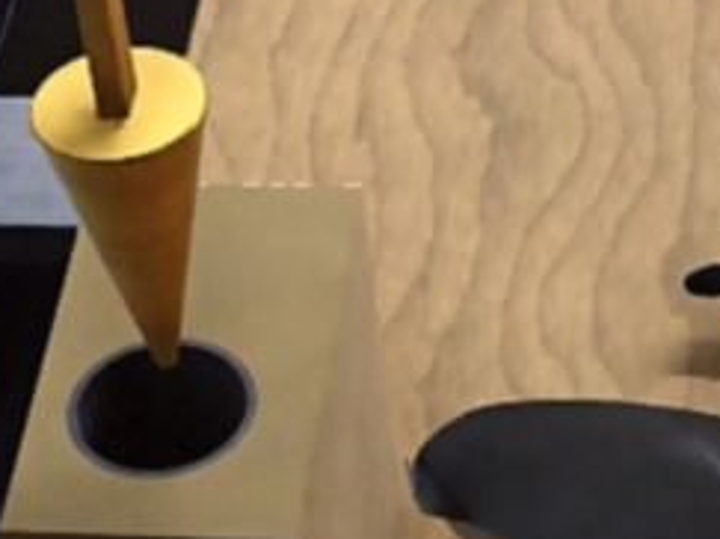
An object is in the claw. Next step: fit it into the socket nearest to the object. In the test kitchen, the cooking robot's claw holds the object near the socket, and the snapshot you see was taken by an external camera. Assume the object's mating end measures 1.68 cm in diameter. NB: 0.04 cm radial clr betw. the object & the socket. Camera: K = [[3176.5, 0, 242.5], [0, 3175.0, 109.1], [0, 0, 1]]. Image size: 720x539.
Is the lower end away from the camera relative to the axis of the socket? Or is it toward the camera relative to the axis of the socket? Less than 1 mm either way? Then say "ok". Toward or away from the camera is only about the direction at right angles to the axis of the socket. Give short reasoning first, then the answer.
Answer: Lower end at (167, 363), socket at (161, 406)
Gap along the axis ≈ 7.7 mm
Pushed straight in, it lands at (177, 416)
Its miss has a component of 12.5 px toward the camera
Scale that way ≈ 7.06 px/mm
Offset = 12.5 / 7.06 = 1.8 mm
Answer: Toward

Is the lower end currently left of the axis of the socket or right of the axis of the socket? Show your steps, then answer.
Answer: Lower end at (167, 363), socket at (161, 406)
Gap along the axis ≈ 7.7 mm
Pushed straight in, it lands at (177, 416)
Its miss has a component of 13.8 px right
Scale that way ≈ 9.83 px/mm
Offset = 13.8 / 9.83 = 1.4 mm
Answer: Right

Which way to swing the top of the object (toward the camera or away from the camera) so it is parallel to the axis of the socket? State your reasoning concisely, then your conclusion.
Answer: If it were straight, the object would be seen about 45° from end-on
It's seen about 47° from end-on
Its top leans 47 - 45 = 2° away from the camera, so its lower end points toward the camera
Answer: Toward

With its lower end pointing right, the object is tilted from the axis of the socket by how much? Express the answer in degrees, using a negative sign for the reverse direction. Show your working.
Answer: Lower end at (167, 363)
30 mm back along its center line: (124, 135)
If it were straight, that would be at (125, 140)
The difference has a component of 0.0 px right
At about 10.64 px/mm, that's 0.0 / 10.64 = 0.0 mm
Its top leans asin(0.0 / 30) = 0° that way
Answer: 0

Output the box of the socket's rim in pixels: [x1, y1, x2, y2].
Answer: [76, 344, 247, 471]

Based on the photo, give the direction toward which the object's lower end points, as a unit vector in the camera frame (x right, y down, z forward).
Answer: [0.12, 0.77, 0.63]

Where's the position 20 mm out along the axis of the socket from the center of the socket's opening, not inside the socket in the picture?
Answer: (134, 265)

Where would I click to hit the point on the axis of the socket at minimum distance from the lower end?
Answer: (151, 353)
